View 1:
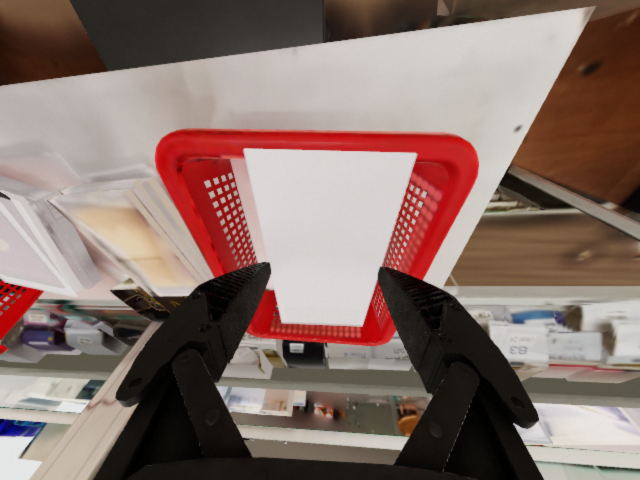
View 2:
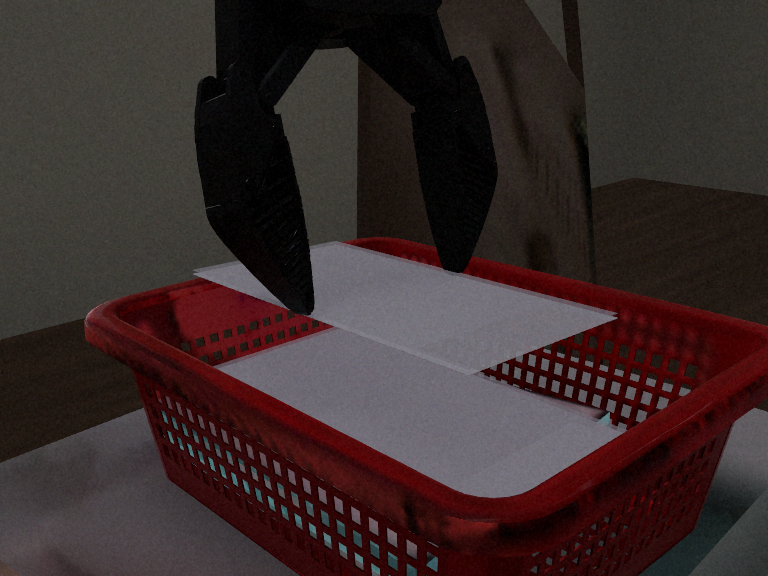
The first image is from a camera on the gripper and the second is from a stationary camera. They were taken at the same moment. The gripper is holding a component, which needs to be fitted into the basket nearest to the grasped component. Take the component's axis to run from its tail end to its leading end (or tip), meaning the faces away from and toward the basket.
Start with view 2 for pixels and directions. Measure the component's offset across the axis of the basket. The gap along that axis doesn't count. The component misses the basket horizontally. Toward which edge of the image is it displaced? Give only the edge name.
left
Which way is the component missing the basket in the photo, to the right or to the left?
It's missing it to the left.
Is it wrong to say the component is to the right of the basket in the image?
Yes
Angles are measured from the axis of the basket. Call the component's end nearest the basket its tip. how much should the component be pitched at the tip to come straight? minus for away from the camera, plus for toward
-2°
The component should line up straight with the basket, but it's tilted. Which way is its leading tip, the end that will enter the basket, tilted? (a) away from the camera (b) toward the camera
b
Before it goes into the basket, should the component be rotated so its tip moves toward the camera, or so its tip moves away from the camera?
It should be rotated so its tip moves away from the camera.
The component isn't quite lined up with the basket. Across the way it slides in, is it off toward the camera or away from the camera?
away
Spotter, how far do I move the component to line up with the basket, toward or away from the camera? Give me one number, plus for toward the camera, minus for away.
+27.0 mm
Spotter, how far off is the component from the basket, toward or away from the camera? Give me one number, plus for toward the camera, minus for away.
-27.0 mm
